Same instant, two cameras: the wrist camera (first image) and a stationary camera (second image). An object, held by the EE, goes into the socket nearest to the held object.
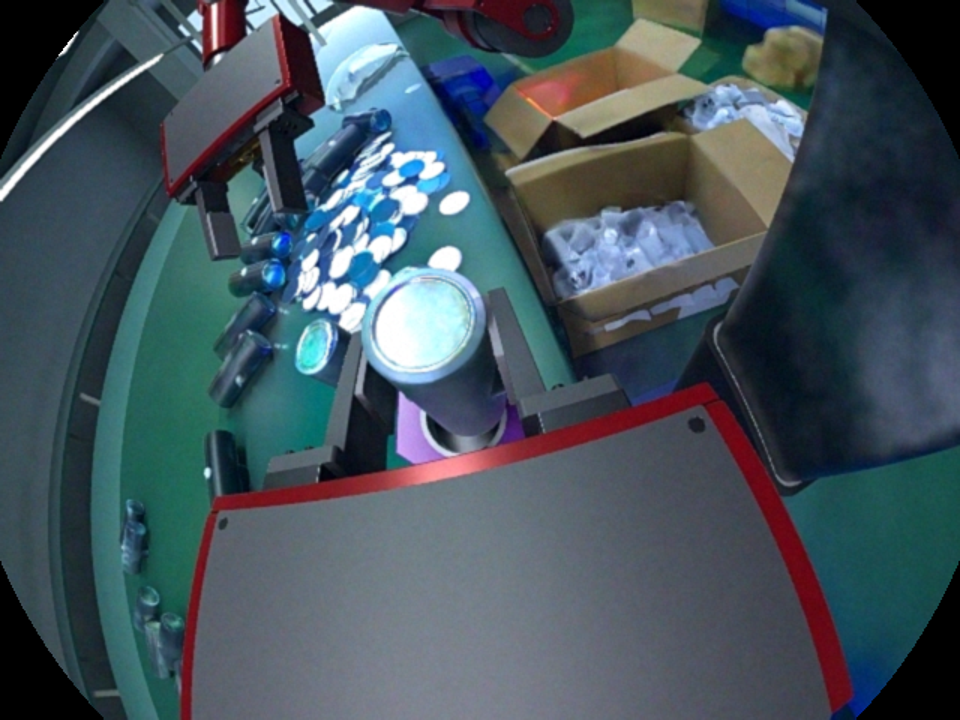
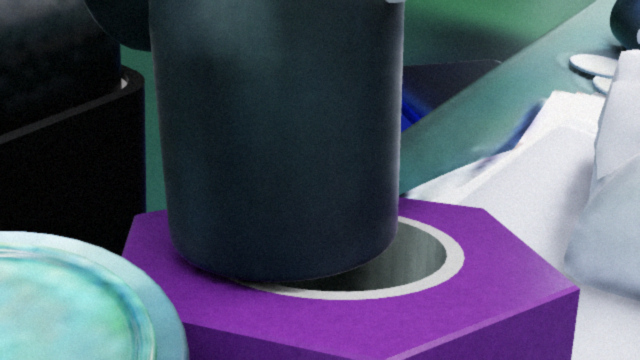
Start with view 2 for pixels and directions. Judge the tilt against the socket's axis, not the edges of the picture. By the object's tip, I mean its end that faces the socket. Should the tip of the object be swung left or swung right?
It should be swung left.
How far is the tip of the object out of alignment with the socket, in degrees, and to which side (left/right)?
2 degrees, right
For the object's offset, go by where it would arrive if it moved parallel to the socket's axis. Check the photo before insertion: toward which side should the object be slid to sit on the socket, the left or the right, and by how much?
The right, 10.2 mm
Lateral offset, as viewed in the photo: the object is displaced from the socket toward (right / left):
Left
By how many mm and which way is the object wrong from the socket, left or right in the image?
10.2 mm left
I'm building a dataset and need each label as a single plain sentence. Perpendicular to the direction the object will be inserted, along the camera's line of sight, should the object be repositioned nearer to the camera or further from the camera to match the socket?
It should be repositioned further from the camera.
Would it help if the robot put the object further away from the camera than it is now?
Yes
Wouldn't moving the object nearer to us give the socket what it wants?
No
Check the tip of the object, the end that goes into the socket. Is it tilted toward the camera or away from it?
Away from it
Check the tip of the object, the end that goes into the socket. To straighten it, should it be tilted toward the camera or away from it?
Toward the camera
